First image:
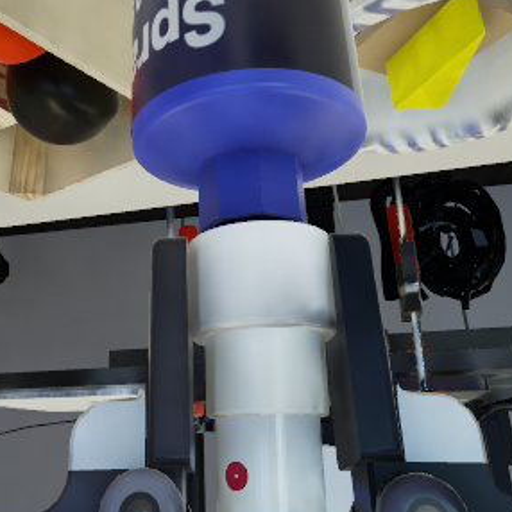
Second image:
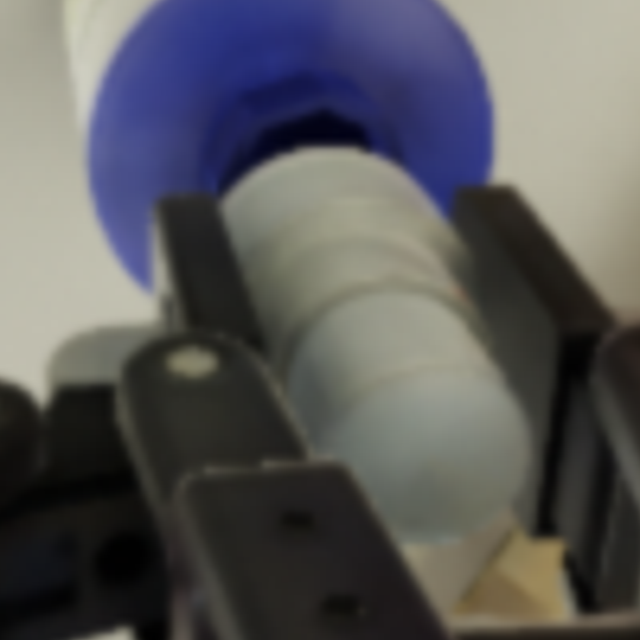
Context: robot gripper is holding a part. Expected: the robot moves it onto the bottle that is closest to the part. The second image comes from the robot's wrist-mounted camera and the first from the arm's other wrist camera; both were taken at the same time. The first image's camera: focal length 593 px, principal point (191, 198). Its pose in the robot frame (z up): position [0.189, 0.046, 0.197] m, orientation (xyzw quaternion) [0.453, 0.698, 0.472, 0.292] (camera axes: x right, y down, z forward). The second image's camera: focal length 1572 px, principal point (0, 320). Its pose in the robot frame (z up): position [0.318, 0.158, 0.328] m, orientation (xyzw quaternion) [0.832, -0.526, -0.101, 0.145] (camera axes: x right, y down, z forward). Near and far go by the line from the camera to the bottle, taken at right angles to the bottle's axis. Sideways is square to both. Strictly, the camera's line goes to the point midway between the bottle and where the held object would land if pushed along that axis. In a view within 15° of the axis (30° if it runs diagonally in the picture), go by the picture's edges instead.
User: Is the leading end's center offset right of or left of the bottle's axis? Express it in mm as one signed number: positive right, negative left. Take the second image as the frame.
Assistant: -3.7
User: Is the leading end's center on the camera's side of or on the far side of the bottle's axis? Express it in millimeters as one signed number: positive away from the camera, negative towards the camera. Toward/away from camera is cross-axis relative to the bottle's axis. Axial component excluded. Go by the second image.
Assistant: 5.9
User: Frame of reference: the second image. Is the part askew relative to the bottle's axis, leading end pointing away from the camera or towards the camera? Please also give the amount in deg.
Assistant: towards, 0.9°
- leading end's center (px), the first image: (258, 245)
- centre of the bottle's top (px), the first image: (254, 231)
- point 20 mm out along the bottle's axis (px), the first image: (260, 328)
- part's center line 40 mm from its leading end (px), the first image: (272, 474)
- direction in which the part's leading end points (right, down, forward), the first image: [-0.01, -0.92, 0.40]
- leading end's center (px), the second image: (319, 266)
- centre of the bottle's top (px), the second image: (315, 192)
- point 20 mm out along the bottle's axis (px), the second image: (349, 246)
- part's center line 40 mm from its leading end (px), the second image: (402, 417)
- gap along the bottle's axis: 5.3 mm
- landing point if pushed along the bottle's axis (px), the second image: (311, 251)
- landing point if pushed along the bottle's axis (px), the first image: (257, 219)
